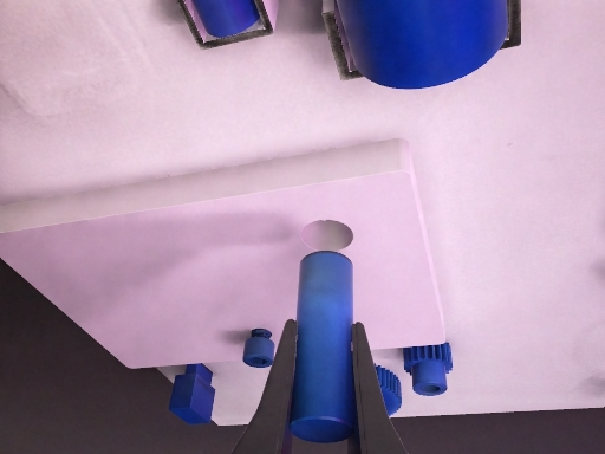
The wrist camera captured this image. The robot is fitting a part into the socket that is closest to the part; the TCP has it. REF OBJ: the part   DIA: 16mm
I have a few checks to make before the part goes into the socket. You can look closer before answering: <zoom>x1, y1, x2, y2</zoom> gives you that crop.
<zoom>210, 104, 560, 454</zoom>
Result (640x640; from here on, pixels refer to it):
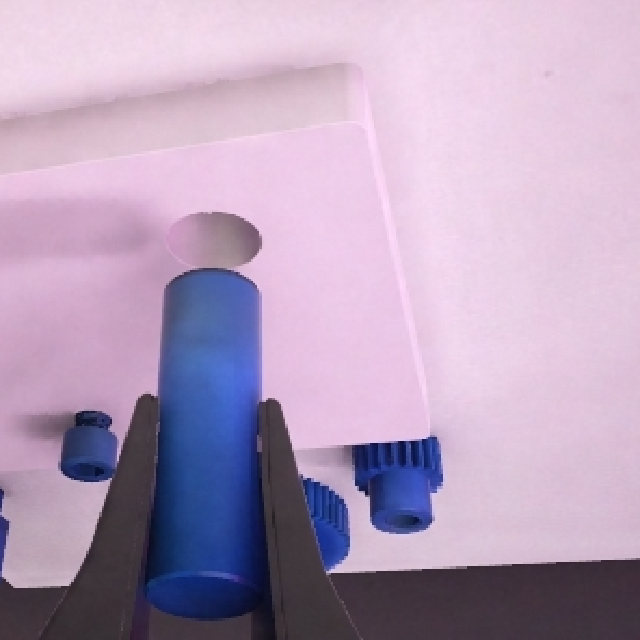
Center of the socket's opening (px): (213, 242)
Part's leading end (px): (212, 296)
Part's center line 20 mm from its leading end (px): (209, 402)
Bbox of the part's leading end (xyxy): [163, 265, 261, 324]
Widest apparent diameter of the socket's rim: 94 px
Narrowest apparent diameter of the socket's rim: 58 px
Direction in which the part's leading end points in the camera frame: [0.05, -0.76, 0.65]
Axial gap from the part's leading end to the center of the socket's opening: 1.66 cm
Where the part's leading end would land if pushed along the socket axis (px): (215, 217)

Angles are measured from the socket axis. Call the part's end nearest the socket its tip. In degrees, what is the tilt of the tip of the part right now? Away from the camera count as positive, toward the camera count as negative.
+2°

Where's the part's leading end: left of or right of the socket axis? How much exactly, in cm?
0.01 cm right

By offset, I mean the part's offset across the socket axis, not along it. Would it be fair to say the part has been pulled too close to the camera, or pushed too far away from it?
pulled
